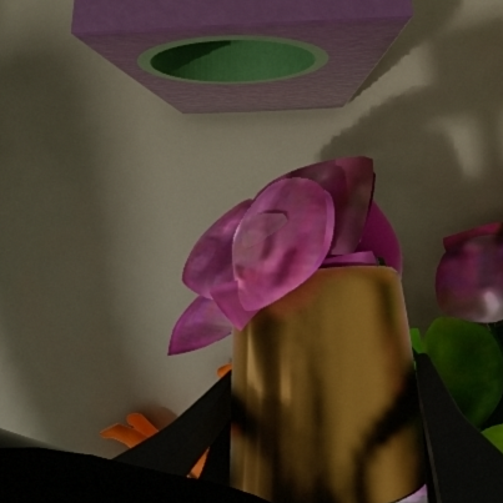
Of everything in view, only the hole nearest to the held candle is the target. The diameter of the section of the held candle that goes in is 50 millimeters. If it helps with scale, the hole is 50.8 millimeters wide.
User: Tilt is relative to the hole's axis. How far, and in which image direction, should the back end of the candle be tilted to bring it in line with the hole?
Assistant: 2° to the left
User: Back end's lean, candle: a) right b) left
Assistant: a
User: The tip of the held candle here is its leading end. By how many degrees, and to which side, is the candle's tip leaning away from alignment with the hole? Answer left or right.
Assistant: 2 degrees, left
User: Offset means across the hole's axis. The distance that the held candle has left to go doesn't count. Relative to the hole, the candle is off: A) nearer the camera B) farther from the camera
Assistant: A
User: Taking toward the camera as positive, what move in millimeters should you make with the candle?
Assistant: -4 mm
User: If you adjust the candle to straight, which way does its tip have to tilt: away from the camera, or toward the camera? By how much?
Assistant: Toward the camera, 20 degrees
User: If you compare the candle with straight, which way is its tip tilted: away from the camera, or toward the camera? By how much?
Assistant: Away from the camera, 20 degrees
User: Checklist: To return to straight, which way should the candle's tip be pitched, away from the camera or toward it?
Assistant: The tip should be pitched 20° toward the camera.
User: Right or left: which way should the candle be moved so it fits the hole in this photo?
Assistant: left
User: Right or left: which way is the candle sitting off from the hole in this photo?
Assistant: right
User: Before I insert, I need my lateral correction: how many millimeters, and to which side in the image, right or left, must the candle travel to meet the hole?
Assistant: 23 mm, left
